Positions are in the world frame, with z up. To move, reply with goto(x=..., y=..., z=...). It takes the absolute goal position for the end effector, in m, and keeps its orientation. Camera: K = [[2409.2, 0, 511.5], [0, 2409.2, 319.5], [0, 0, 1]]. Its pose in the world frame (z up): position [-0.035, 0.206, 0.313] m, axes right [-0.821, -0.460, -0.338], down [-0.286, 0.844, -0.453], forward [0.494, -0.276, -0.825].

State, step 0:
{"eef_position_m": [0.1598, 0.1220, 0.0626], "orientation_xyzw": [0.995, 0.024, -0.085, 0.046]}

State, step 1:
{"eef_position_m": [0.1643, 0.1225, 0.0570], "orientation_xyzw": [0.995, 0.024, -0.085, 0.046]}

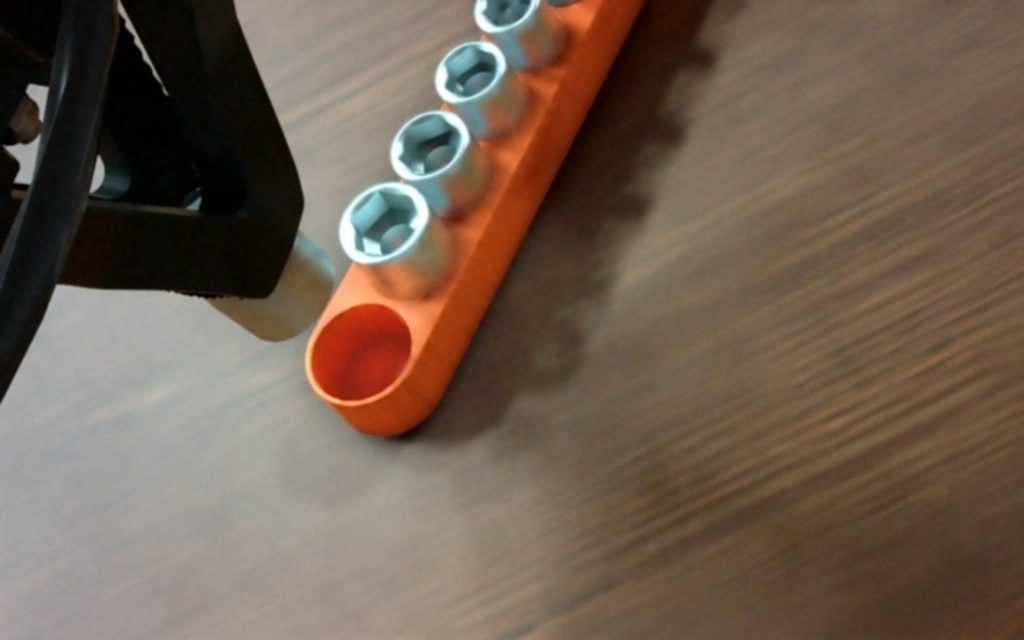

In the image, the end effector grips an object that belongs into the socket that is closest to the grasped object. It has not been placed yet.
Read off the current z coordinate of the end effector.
0.0570 m

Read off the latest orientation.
[0.995, 0.024, -0.085, 0.046]
